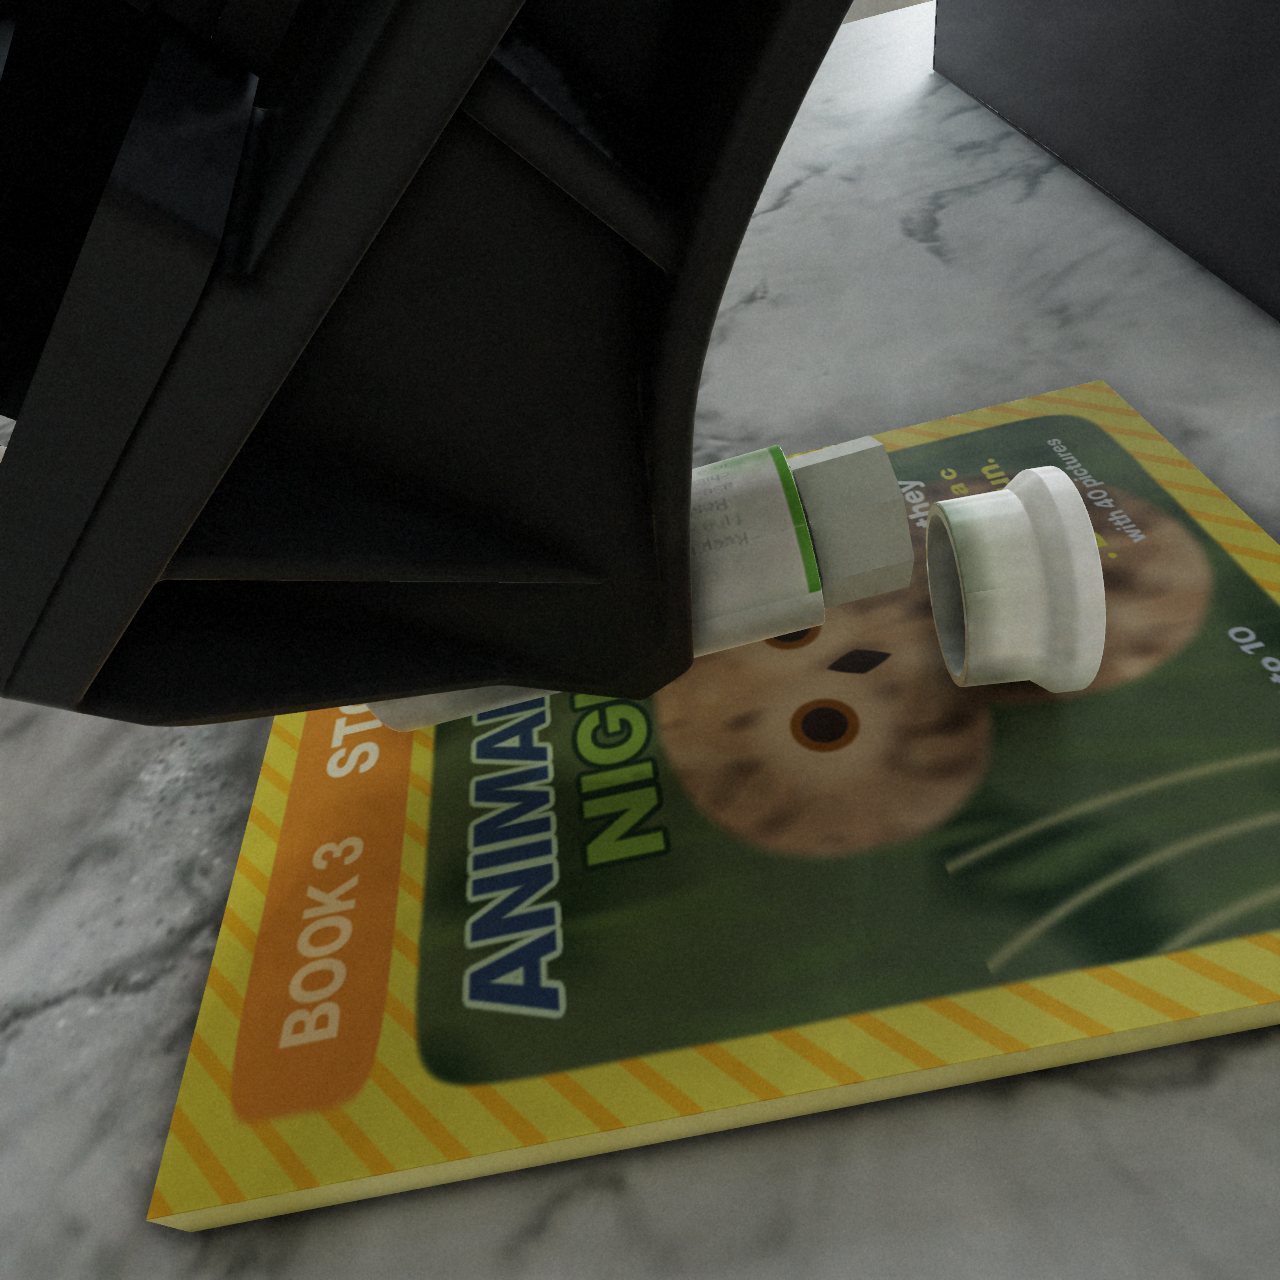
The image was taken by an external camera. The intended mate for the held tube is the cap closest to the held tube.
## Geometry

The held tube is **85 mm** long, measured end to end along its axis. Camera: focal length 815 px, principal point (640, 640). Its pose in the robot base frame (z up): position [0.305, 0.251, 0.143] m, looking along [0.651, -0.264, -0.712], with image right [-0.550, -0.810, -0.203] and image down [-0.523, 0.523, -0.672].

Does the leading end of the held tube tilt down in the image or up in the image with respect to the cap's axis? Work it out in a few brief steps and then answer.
Leading end at (889, 510)
20 mm back along its center line: (762, 545)
If it were straight, that would be at (759, 531)
The difference has a component of 14.2 px down in the image
At about 6.39 px/mm, that's 14.2 / 6.39 = 2.2 mm
Its rear end leans asin(2.2 / 20) = 6° that way, so its leading end points up in the image
=> up
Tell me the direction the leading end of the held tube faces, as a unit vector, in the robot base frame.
[-0.48, -0.87, 0.07]
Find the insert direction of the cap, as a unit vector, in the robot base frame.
[-0.58, -0.81, 0.03]
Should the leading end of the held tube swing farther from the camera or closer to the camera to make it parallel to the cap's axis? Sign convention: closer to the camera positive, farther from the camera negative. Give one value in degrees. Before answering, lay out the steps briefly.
If it were straight, the held tube would be seen about 83° from end-on
It's seen about 79° from end-on
Its rear end leans 83 - 79 = 4° closer to the camera, so its leading end points farther from the camera
=> +4
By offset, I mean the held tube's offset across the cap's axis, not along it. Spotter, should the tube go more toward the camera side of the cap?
No
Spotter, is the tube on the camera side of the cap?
Yes
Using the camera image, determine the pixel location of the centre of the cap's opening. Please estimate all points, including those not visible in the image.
(945, 595)
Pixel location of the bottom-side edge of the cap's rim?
(955, 675)
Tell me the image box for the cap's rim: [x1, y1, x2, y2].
[927, 514, 965, 676]
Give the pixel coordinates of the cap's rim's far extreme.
(931, 593)
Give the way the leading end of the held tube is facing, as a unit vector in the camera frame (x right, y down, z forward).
[0.96, -0.25, -0.13]
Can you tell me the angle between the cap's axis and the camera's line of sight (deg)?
80
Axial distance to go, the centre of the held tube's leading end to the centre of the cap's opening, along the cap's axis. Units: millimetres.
6.7 mm
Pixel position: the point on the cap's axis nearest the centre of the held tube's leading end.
(900, 601)
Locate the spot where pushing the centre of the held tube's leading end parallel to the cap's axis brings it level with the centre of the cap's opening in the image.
(935, 503)
